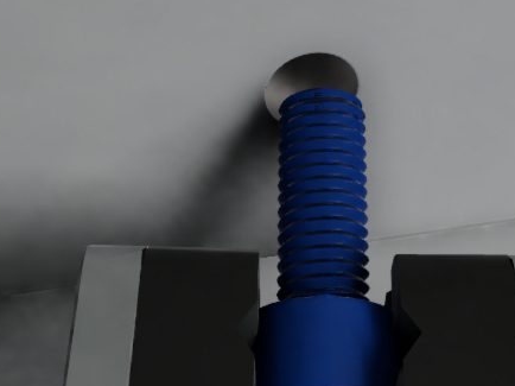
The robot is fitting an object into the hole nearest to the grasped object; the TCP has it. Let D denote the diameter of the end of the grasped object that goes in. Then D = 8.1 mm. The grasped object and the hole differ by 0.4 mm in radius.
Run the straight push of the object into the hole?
Not yet. Swing the object's rear end 16 degrees right and 21 degrees to the near side, pivoting on its leading end. Then guide it straight in.
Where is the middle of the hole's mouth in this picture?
x=311, y=92
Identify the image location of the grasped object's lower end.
x=321, y=108
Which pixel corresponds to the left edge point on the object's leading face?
x=279, y=111
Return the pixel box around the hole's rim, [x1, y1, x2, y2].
[266, 54, 357, 128]
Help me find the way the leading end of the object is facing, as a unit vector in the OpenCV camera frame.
[0.00, -0.89, 0.45]
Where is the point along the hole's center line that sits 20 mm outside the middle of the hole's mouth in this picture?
x=360, y=238
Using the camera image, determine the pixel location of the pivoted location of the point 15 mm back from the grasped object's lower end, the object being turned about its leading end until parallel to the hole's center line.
x=358, y=217
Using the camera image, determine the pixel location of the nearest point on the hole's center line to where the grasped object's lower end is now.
x=318, y=110
